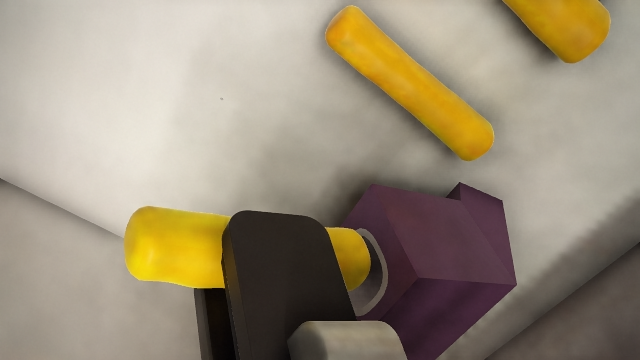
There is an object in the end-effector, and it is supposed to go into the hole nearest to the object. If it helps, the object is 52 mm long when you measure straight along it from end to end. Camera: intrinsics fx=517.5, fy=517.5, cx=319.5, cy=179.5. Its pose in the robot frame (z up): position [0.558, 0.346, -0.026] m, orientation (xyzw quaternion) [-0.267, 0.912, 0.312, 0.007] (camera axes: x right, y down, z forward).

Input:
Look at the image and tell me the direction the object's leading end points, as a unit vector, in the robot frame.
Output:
[-0.88, -0.02, -0.48]

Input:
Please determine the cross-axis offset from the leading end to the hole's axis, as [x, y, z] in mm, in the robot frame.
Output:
[1.1, 7.5, -2.0]

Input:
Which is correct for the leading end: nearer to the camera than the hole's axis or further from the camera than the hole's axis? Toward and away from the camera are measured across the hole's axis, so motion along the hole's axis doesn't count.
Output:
nearer

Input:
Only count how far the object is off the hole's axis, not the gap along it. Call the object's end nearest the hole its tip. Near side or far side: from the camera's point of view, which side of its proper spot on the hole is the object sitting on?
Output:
Near side

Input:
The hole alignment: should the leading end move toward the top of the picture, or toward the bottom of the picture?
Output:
down

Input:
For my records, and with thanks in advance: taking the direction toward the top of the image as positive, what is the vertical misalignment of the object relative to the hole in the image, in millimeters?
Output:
+2.7 mm

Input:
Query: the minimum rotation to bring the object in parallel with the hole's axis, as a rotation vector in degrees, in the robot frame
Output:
[0, 0, -1]

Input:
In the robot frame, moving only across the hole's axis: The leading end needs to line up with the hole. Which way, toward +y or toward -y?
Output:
+y
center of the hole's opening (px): (358, 271)
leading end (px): (357, 260)
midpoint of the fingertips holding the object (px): (261, 249)

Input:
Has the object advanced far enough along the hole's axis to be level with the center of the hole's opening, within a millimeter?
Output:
no
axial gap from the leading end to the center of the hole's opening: 6.1 mm
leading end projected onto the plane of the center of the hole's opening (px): (377, 262)
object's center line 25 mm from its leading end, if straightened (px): (263, 251)
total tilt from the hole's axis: 1°
